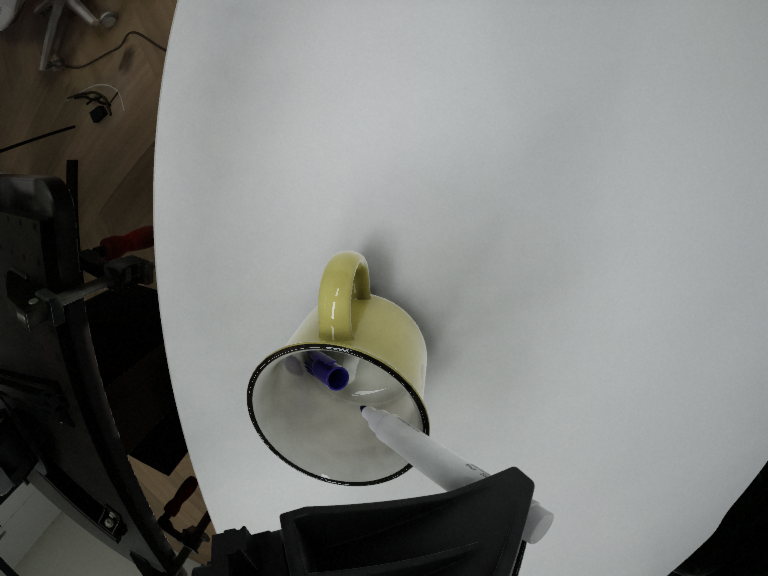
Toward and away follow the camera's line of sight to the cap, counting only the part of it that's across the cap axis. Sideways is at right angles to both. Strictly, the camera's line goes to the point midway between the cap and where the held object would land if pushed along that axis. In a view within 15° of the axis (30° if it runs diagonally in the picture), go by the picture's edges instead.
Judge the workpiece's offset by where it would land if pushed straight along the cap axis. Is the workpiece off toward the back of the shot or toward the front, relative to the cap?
Toward the back
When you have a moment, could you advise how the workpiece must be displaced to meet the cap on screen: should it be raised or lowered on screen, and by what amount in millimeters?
Raised, 5.7 mm
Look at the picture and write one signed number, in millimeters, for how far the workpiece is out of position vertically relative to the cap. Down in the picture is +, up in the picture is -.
+5.7 mm
